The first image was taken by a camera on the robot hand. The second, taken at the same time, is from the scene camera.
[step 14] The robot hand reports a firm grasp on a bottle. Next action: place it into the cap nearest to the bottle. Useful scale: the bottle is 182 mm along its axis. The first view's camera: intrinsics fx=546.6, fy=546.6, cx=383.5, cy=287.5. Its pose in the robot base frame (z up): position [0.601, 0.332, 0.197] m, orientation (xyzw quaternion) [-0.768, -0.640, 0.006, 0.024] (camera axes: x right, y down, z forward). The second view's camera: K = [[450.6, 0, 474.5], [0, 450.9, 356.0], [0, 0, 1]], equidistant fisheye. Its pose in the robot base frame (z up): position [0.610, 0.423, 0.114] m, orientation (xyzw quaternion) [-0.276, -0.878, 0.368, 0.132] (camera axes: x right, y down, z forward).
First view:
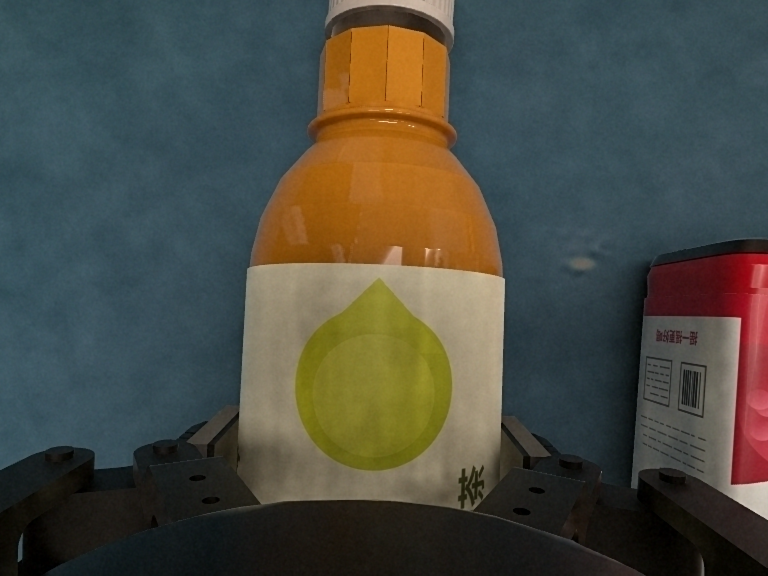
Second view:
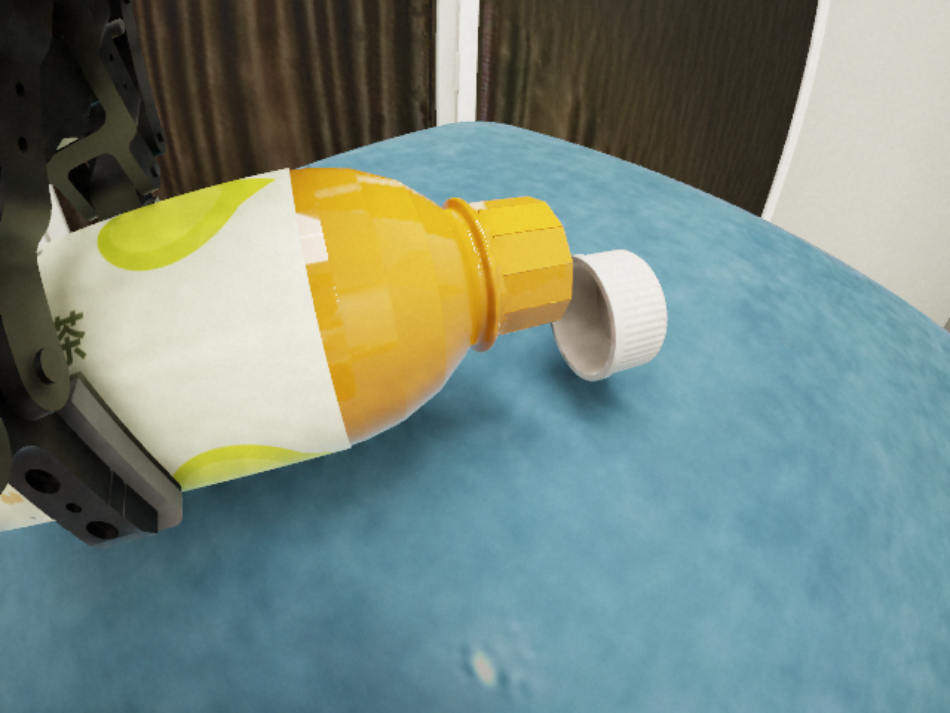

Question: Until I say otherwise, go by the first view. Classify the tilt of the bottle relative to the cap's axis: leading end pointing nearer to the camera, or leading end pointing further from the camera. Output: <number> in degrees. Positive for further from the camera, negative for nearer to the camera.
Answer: 1
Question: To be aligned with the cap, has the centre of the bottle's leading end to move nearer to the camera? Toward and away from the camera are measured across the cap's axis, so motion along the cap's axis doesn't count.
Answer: No
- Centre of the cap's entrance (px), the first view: (388, 41)
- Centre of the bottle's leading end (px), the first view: (385, 60)
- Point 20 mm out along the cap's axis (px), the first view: (384, 102)
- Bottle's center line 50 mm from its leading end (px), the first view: (378, 241)
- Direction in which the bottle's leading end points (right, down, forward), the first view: [0.04, -1.00, 0.06]
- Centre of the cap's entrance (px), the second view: (577, 319)
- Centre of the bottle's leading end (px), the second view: (537, 260)
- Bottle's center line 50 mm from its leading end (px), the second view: (353, 298)
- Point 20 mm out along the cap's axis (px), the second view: (522, 332)
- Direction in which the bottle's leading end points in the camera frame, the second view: [0.92, -0.24, 0.31]
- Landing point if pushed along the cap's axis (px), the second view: (591, 252)
